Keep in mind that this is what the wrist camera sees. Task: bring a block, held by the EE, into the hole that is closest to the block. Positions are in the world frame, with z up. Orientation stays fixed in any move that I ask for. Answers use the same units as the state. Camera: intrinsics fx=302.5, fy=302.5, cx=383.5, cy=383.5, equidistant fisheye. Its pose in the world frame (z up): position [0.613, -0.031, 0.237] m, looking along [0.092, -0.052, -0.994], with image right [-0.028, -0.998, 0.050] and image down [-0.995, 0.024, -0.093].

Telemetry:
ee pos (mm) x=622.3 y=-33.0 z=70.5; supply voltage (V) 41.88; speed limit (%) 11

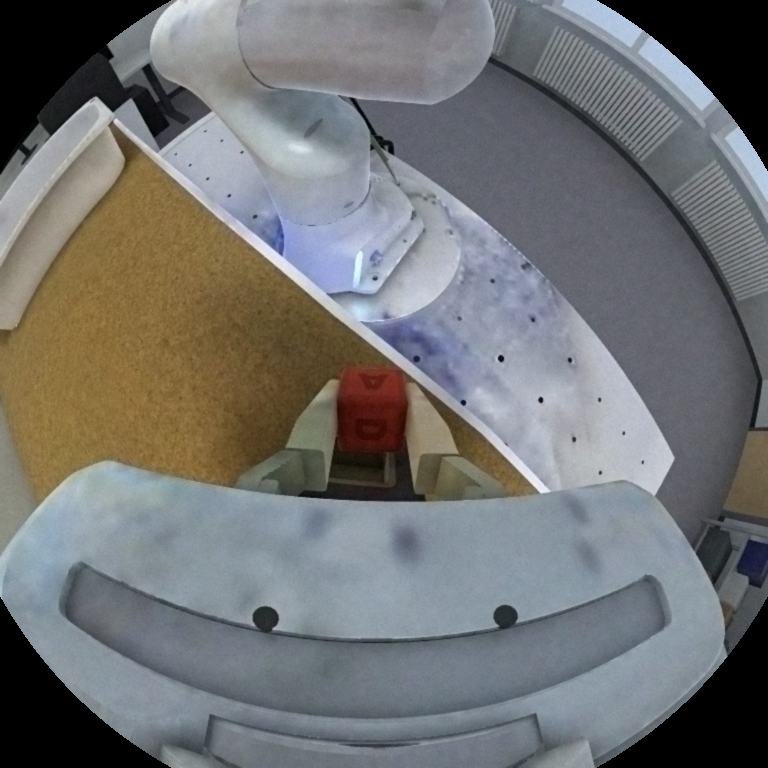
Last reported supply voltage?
41.88 V
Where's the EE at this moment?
x=622.3 y=-33.0 z=70.5
